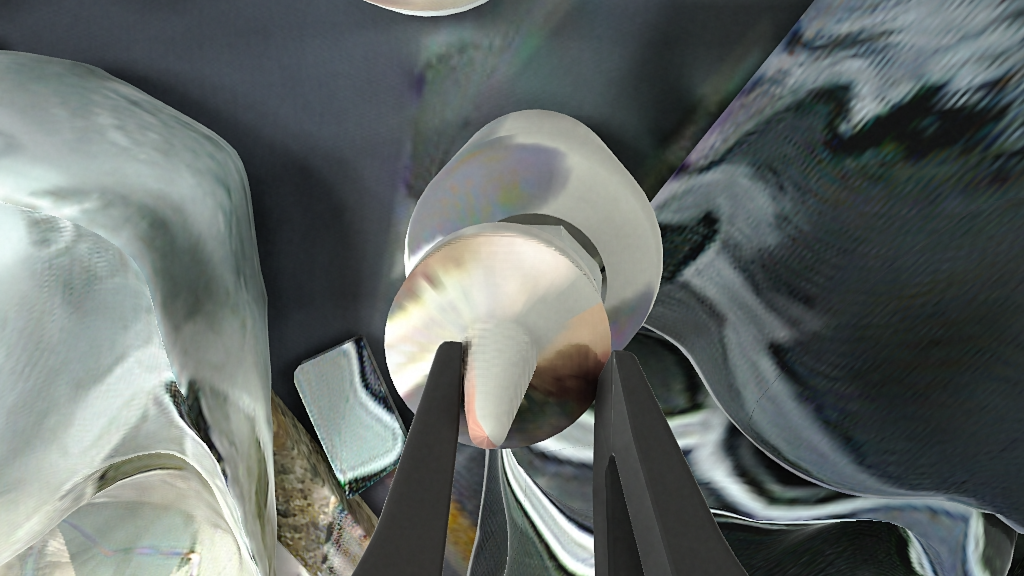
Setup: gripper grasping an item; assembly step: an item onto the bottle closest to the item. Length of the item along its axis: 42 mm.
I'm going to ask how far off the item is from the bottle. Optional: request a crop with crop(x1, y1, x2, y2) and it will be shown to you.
crop(280, 110, 720, 550)
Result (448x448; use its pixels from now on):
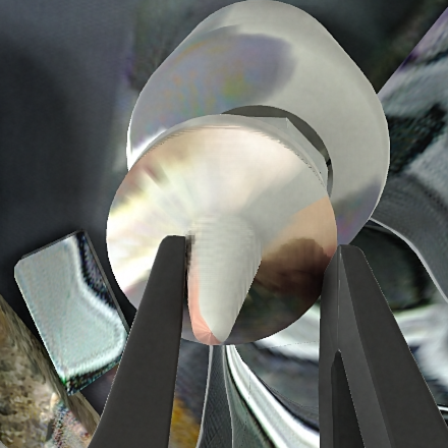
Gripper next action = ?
Move the item 5.9 mm right and 4.1 mm farther from the camera. Then slide it straight on.
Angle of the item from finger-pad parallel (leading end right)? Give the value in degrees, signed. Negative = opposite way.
4.8
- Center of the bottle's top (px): [256, 196]
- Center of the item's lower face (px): [224, 215]
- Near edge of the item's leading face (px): [230, 113]
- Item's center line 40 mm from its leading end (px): [211, 325]
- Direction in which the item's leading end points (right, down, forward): [0.02, -0.29, 0.96]
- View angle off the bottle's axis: 19.3°
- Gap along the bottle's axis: 23.4 mm
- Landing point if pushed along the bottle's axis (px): [229, 175]
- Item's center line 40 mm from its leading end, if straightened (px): [209, 331]
